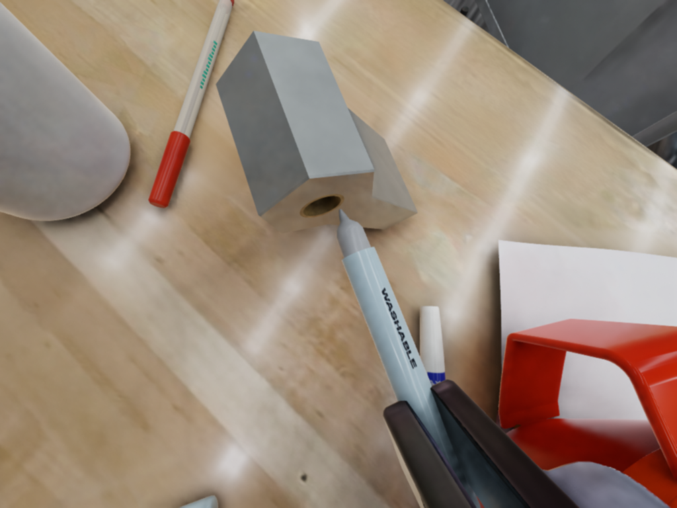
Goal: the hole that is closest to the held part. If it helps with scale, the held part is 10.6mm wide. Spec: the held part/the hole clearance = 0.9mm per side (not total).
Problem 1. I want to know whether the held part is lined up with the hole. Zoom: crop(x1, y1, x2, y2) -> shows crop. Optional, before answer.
crop(230, 160, 430, 360)
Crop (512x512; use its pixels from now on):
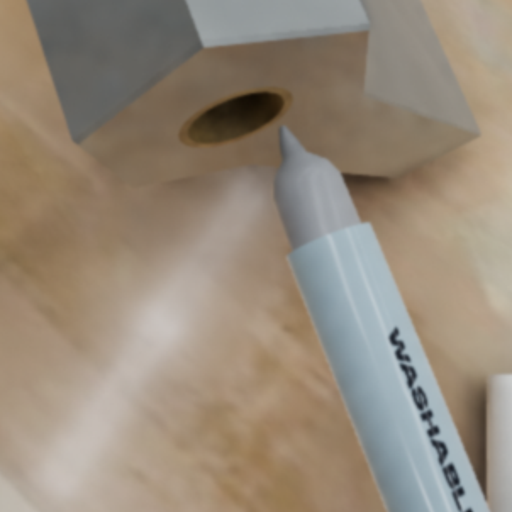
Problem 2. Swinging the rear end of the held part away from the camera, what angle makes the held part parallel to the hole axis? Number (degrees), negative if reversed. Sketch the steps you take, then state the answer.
If it were straight, the held part would be seen about 70° from end-on
It's seen about 72° from end-on
Its rear end leans 72 - 70 = 2° farther from the camera, so its leading end points closer to the camera
So: -2
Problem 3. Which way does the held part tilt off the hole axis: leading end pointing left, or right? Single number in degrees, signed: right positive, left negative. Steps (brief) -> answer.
Leading end at [282, 126]
30 mm back along its center line: [377, 365]
If it were straight, that would be at [376, 366]
The difference has a component of 2.2 px right
At about 8.96 px/mm, that's 2.2 / 8.96 = 0.2 mm
Its rear end leans asin(0.2 / 30) = 0° that way
So: 0
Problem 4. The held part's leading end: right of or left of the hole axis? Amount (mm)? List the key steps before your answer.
Leading end at [282, 126], hole at [236, 119]
Gap along the axis ≈ 3.0 mm
Pushed straight in, it lands at [273, 104]
Its miss has a component of 39.7 px right
Scale that way ≈ 8.31 px/mm
Offset = 39.7 / 8.31 = 4.8 mm
So: right, 4.8 mm
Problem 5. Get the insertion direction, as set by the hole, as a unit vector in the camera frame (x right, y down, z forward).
[-0.35, -0.92, 0.19]
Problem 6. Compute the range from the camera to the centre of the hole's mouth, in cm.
8.2 cm
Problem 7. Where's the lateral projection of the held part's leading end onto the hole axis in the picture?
[244, 141]
